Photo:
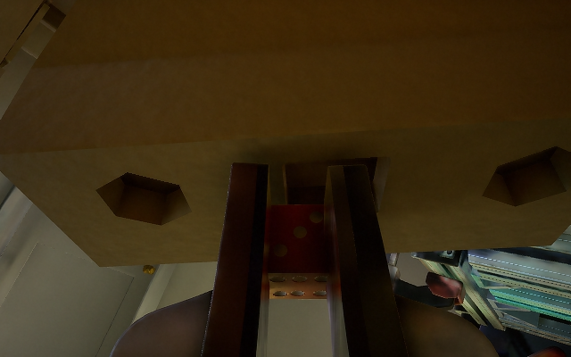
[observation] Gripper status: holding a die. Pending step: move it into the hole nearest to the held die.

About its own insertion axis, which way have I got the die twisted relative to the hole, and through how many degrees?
Clockwise, through 2 degrees.

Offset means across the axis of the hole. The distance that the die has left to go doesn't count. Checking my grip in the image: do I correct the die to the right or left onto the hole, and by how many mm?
Right, 8.1 mm

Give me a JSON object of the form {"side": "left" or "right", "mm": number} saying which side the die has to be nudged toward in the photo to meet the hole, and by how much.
{"side": "right", "mm": 8.1}

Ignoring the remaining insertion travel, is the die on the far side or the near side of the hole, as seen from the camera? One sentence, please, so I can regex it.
It is on the far side.

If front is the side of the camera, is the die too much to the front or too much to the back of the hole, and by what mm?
Too much to the back, 5.2 mm.

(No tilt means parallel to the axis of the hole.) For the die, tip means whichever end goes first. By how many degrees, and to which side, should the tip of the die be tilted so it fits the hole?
2° to the left

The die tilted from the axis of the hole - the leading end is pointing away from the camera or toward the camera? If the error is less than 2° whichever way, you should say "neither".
neither

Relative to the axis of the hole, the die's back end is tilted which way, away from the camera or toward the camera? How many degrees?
0°

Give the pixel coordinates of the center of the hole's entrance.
(334, 190)

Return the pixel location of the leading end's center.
(297, 221)

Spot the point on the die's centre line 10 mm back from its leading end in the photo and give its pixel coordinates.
(297, 265)

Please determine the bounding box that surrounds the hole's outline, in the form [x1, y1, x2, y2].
[279, 156, 391, 218]

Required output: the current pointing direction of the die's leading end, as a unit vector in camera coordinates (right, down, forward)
[0.02, -0.80, 0.60]

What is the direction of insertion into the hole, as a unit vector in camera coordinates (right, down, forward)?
[-0.01, -0.80, 0.61]

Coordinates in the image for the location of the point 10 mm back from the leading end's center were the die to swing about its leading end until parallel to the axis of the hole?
(298, 265)

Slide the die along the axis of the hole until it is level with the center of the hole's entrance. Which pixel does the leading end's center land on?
(296, 206)
